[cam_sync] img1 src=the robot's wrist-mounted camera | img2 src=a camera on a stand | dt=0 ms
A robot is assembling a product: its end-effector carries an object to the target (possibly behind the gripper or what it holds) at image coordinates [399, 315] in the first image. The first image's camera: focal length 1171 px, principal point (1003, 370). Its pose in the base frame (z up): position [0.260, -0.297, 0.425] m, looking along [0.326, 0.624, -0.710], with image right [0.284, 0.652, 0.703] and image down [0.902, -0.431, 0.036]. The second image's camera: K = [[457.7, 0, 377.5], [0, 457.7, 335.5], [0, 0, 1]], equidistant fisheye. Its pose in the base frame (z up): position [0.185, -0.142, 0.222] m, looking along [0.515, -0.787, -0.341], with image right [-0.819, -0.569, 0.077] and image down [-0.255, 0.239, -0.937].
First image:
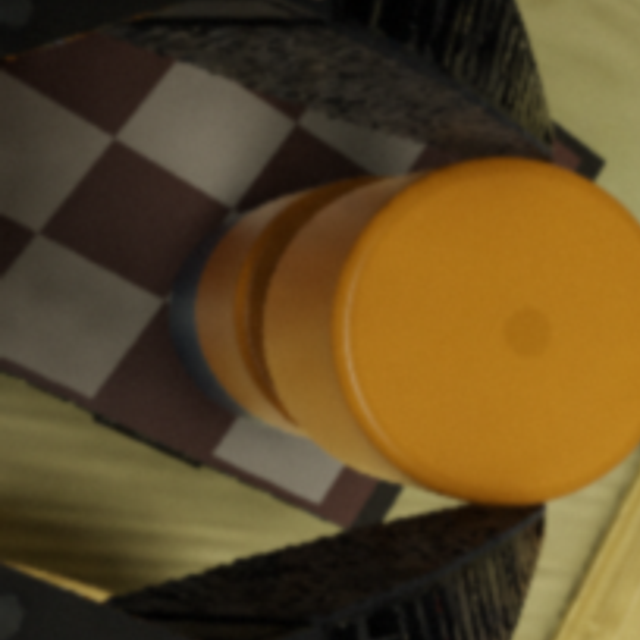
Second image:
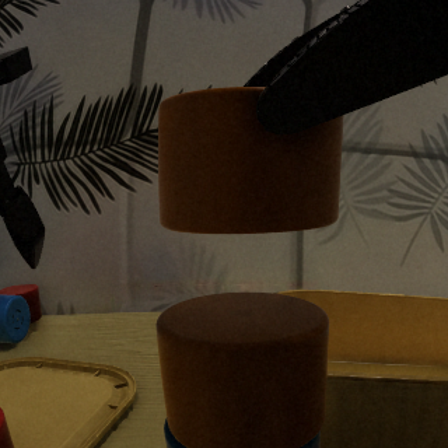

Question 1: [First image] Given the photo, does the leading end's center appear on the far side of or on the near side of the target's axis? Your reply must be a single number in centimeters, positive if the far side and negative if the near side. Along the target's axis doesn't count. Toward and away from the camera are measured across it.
-0.3
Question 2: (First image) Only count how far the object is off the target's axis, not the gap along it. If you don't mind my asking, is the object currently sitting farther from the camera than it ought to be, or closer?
closer
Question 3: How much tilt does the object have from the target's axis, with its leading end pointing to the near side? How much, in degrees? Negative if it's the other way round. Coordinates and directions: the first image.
2
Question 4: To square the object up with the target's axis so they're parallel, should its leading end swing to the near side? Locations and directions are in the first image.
No
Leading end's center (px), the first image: (435, 331)
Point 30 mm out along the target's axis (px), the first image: (456, 316)
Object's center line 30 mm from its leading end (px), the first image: (508, 332)
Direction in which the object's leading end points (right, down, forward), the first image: [-0.72, -0.03, 0.69]
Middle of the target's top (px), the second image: (242, 313)
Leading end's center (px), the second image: (249, 221)
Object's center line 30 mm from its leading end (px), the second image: (251, 122)
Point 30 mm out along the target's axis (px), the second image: (242, 215)
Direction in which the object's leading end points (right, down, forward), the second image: [-0.06, 0.93, 0.36]
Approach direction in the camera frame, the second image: [-0.08, 0.94, 0.34]
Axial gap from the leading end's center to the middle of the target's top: 2.8 cm
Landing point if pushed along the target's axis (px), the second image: (248, 310)
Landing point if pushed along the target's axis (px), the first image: (384, 329)
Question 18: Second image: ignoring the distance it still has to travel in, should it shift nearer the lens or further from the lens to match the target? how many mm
nearer the lens, 3 mm
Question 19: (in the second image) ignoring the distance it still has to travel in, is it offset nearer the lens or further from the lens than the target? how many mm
further from the lens, 3 mm
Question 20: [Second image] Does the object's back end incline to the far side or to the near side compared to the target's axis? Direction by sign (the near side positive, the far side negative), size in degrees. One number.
1
